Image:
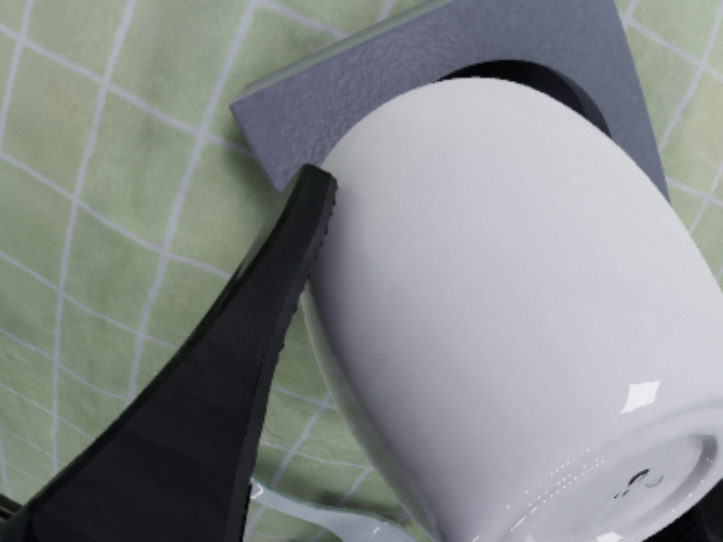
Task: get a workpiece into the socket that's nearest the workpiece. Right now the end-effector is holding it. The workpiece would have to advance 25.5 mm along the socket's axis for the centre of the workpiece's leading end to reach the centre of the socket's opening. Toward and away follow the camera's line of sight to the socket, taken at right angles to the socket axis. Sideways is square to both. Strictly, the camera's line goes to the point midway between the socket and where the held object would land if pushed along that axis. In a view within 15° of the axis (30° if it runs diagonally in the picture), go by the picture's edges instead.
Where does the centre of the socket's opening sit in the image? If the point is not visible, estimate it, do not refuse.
[501, 192]
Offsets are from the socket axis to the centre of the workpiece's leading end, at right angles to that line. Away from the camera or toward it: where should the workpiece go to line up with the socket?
Away from it
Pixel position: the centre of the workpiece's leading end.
[465, 236]
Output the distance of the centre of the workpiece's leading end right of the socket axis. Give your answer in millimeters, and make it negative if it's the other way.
-14.0
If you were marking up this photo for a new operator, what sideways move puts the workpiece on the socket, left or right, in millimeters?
Right, 14.0 mm
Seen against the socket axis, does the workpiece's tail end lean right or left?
Right
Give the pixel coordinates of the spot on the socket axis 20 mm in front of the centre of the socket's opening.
[524, 223]
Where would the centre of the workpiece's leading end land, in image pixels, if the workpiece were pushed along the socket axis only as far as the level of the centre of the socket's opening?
[443, 193]
